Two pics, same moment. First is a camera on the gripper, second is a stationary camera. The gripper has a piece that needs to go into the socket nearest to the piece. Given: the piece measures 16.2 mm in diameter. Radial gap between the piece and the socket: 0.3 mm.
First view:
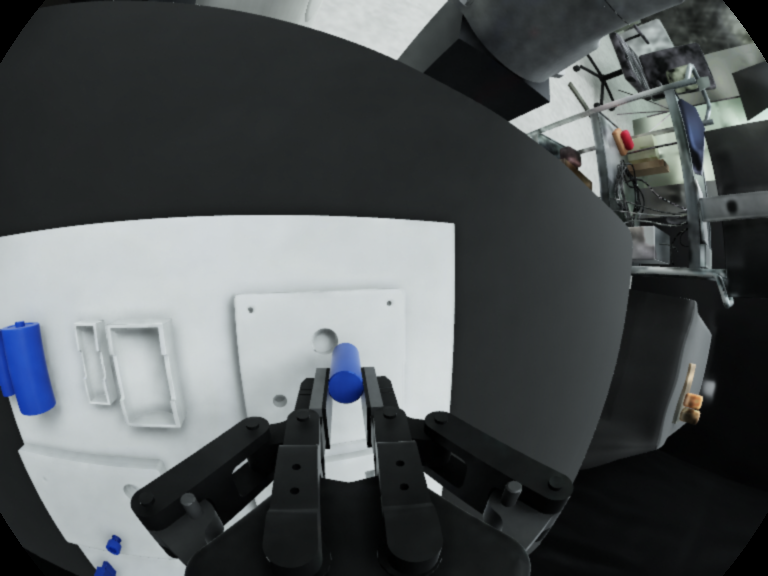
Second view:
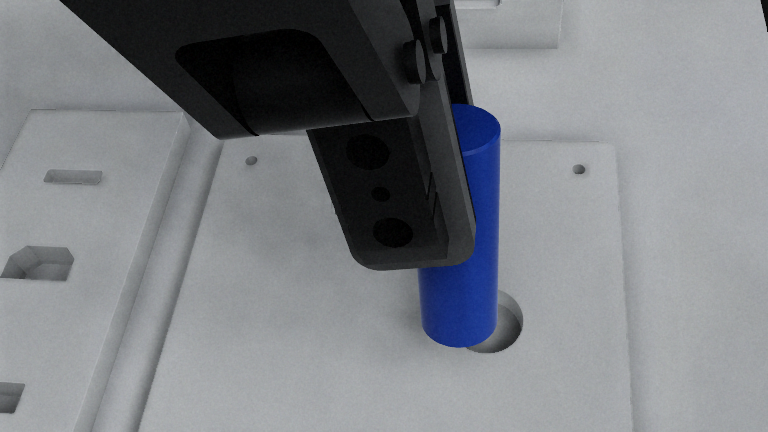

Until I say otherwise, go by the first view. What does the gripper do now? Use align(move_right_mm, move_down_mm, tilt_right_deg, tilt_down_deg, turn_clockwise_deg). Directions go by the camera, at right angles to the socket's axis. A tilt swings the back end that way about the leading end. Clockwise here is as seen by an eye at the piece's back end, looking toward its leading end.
align(-9.1, -5.2, 15, -1, 0)
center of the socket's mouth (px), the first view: [324, 341]
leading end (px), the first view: [345, 355]
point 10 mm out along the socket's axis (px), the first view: [328, 345]
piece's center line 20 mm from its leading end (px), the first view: [345, 366]
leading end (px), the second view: [459, 319]
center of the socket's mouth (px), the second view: [485, 319]
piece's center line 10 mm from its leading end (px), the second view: [458, 286]
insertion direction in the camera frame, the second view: [0.11, 0.57, 0.82]
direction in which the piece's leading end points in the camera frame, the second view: [0.08, 0.76, 0.64]
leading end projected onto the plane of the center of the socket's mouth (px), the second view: [461, 352]
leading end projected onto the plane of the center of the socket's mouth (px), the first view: [338, 348]
